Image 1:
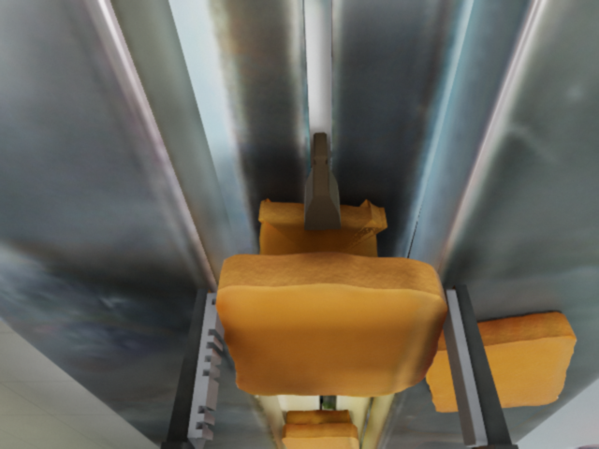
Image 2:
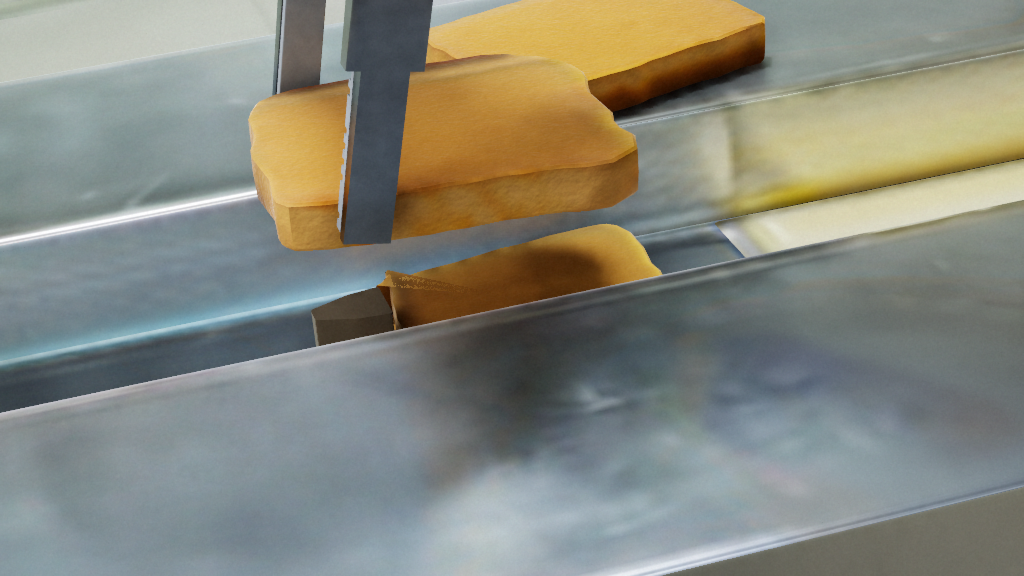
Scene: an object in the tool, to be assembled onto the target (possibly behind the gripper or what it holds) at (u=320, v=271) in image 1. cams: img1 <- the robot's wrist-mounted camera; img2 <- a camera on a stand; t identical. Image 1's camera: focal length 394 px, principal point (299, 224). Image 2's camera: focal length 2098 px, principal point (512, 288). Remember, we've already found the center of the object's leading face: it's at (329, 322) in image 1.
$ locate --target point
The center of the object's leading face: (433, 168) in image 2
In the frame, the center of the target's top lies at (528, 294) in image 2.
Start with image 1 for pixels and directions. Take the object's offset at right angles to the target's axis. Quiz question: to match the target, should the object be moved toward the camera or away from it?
Away from it

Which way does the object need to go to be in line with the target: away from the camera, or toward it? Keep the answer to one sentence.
It needs to go away from the camera.

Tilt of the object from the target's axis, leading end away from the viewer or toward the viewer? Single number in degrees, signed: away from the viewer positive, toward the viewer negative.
-1

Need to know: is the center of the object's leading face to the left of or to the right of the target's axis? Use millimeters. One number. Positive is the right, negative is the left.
3
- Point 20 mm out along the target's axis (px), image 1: (321, 305)
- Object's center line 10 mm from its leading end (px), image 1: (330, 346)
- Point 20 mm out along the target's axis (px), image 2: (523, 229)
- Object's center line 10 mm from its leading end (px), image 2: (431, 133)
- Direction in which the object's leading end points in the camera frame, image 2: [0.06, 0.88, 0.47]
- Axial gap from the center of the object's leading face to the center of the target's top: 41 mm
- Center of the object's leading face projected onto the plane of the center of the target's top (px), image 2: (447, 305)
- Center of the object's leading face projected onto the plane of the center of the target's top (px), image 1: (326, 243)

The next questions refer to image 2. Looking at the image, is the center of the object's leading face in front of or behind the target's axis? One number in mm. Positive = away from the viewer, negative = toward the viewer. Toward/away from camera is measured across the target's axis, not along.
-2

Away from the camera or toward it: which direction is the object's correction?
Away from the camera.

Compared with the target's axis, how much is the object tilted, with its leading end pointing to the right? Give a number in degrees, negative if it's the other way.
-1

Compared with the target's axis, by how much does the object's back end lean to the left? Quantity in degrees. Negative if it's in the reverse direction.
-1
